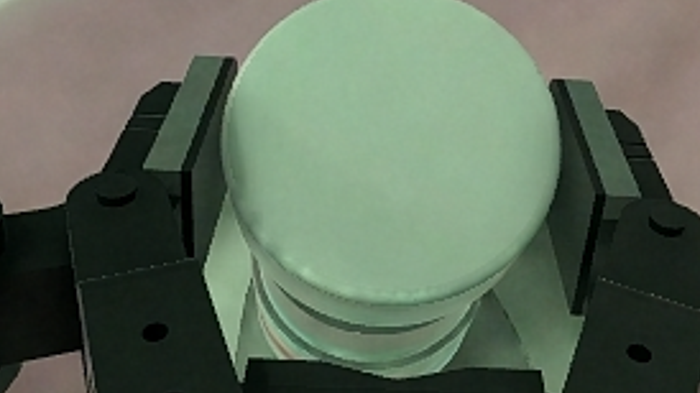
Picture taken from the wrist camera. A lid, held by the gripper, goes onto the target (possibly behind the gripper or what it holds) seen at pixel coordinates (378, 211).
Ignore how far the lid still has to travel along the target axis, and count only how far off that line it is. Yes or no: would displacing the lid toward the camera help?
Yes

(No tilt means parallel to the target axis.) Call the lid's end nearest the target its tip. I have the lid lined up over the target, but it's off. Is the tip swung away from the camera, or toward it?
Away from the camera.

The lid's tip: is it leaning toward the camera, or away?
away

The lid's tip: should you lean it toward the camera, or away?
toward
